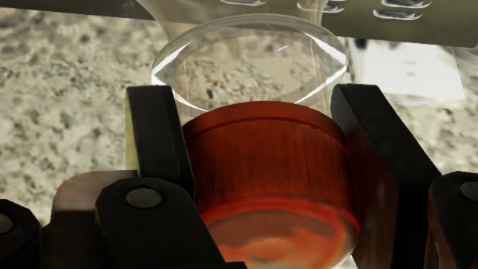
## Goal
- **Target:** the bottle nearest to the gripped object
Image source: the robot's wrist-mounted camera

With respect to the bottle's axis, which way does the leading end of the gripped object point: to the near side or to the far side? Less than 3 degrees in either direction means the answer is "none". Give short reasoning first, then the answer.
If it were straight, the gripped object would be seen about 63° from end-on
It's seen about 56° from end-on
Its tail end leans 63 - 56 = 7° to the near side, so its leading end points to the far side
Answer: Far side
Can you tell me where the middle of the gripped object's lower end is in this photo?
[254, 156]
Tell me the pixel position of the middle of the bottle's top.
[248, 77]
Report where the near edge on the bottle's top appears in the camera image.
[242, 22]
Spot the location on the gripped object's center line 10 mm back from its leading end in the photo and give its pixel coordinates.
[260, 209]
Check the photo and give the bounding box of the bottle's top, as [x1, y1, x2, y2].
[151, 22, 346, 125]
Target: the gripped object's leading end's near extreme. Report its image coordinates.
[247, 101]
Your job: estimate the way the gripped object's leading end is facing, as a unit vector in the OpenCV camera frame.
[0.00, -0.77, 0.63]
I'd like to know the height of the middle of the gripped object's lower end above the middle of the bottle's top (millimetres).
14.8
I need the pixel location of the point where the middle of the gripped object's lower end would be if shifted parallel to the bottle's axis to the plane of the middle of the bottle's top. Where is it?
[245, 78]
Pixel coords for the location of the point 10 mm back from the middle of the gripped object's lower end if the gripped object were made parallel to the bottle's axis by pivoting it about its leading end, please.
[260, 213]
